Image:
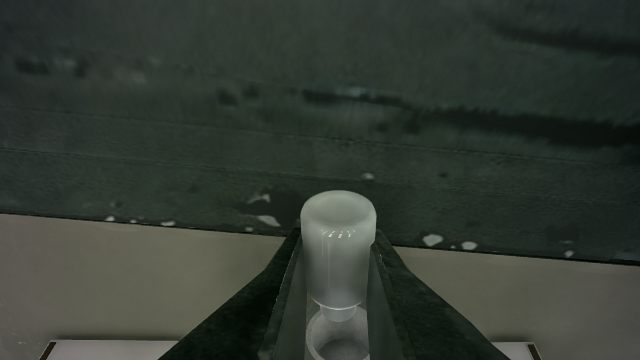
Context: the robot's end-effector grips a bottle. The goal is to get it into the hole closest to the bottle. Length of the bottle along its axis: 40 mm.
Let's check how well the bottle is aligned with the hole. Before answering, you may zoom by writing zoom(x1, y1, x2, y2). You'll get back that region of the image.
zoom(220, 120, 460, 360)
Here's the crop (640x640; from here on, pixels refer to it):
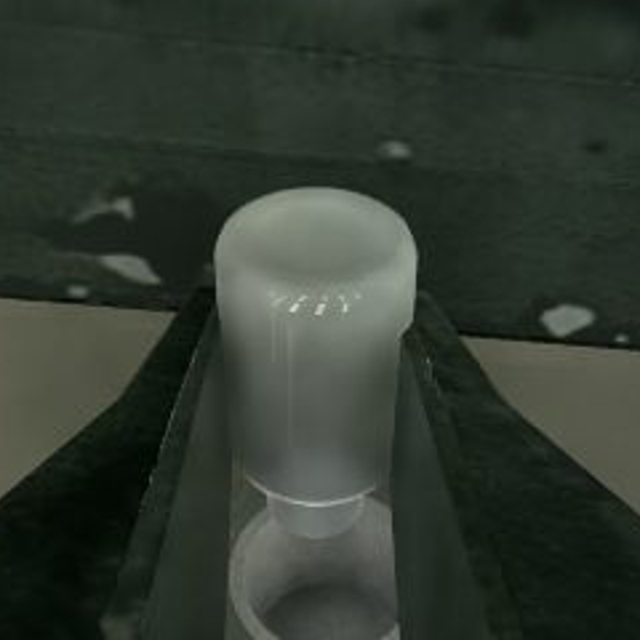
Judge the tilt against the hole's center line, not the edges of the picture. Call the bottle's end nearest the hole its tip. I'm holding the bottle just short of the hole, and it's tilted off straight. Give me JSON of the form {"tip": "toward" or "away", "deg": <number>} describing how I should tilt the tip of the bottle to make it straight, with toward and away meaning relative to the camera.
{"tip": "away", "deg": 6}
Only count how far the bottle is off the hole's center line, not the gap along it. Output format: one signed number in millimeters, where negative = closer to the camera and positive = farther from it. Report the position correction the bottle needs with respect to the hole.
5.0
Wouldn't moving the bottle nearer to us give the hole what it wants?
No
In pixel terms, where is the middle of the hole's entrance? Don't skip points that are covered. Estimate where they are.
(327, 572)
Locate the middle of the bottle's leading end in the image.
(315, 497)
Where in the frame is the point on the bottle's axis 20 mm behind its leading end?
(315, 378)
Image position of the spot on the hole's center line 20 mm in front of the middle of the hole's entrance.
(327, 491)
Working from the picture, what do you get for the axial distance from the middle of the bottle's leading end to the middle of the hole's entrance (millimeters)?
26.1
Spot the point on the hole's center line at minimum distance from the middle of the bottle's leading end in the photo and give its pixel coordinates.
(327, 462)
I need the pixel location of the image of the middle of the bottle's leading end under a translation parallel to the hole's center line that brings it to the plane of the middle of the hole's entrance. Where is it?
(316, 606)
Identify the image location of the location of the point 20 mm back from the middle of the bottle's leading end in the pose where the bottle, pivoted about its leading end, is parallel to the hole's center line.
(313, 393)
